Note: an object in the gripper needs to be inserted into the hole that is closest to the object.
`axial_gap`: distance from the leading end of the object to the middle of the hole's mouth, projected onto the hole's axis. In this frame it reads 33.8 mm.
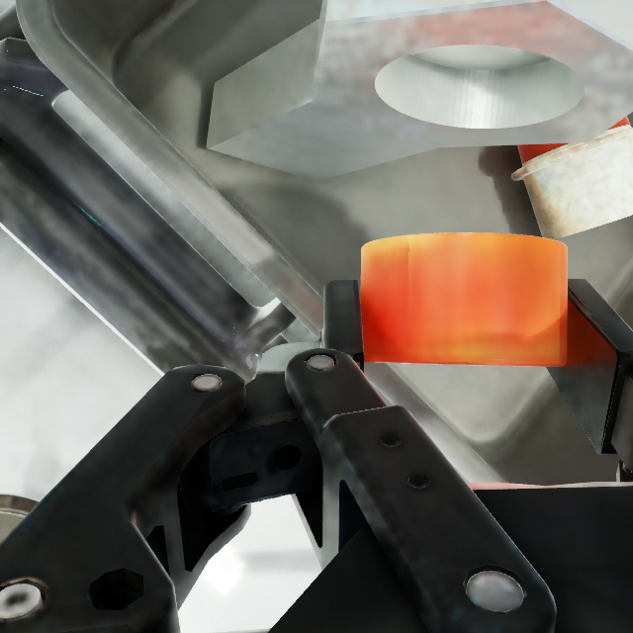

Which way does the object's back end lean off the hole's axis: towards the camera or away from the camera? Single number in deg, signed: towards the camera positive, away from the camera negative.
-3
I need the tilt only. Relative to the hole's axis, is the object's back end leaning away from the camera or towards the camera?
away
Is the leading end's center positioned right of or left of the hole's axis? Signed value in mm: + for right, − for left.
0
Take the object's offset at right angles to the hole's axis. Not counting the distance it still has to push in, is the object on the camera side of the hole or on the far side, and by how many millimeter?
On the far side, 2 mm.
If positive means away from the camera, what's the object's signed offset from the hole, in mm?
+2 mm
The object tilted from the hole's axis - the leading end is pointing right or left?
left
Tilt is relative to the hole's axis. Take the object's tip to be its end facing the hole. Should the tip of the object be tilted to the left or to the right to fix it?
The tip should be tilted to the right.
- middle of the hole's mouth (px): (476, 91)
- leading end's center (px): (462, 248)
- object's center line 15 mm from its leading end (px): (460, 318)
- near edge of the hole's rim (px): (481, 44)
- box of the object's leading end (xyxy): [361, 232, 567, 260]
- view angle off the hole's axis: 67°
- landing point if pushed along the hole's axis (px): (476, 95)
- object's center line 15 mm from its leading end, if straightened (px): (455, 317)
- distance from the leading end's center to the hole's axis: 2 mm
